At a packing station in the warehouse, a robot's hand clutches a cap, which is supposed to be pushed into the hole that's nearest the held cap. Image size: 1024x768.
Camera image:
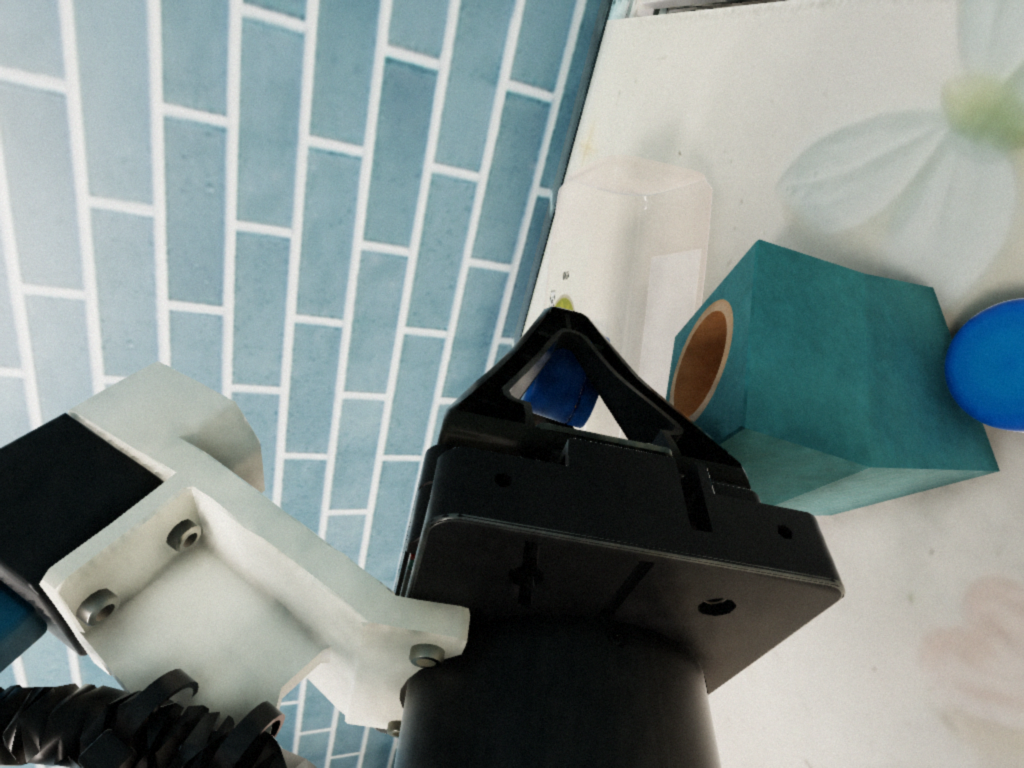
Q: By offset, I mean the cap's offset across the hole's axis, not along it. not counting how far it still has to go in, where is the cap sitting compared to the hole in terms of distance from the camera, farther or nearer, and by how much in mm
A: farther, 20.6 mm
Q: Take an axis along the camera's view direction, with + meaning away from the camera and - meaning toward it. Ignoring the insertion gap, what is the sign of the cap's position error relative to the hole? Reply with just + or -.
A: +
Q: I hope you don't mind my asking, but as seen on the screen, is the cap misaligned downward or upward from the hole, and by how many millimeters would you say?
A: Downward, 14.5 mm
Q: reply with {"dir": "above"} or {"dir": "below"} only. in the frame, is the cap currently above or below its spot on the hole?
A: {"dir": "below"}
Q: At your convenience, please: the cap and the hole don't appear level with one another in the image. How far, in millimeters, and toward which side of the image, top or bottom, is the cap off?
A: Toward the bottom, 14.5 mm
